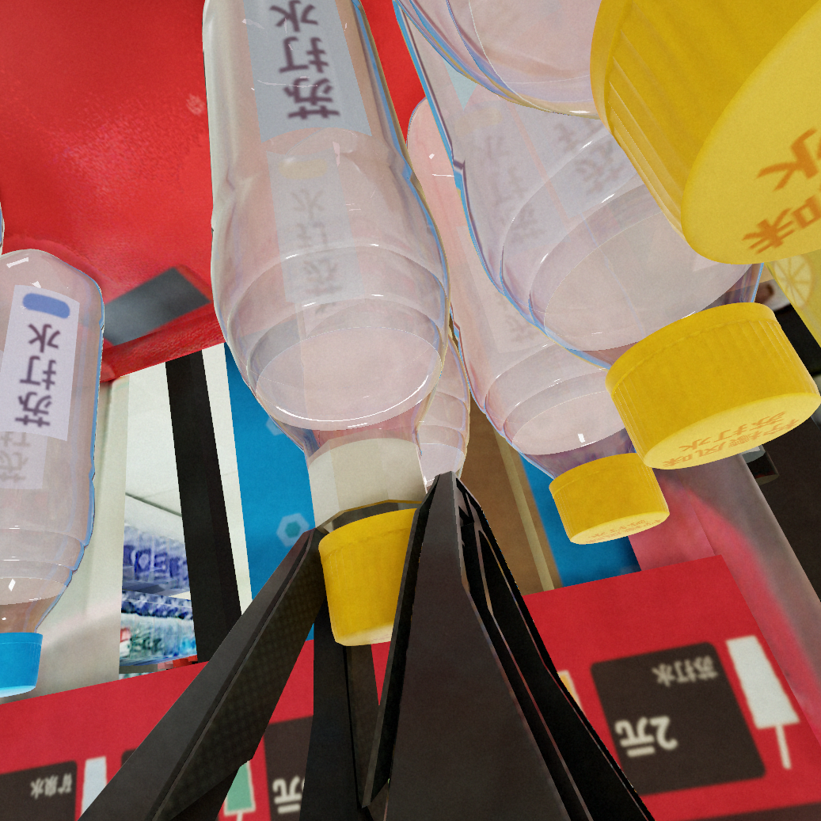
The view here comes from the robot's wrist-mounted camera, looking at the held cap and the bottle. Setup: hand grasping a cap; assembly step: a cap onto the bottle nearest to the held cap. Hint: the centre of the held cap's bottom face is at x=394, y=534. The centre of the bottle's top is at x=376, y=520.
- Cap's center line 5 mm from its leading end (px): x=398, y=558
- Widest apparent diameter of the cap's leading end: 153 px
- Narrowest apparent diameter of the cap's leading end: 41 px
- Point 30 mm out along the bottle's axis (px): x=403, y=671
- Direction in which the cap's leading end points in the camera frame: [-0.18, -0.88, 0.44]
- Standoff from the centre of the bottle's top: 4.4 mm
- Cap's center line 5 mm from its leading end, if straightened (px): x=398, y=558
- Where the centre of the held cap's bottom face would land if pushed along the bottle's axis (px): x=390, y=514
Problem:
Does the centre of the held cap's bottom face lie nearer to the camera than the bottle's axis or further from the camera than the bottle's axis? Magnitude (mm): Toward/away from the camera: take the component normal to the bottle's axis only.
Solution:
2.6 mm nearer
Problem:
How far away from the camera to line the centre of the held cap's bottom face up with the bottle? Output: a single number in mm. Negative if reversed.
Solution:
2.6
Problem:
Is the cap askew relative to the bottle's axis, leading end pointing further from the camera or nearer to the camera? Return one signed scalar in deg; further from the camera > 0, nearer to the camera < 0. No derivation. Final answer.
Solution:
1
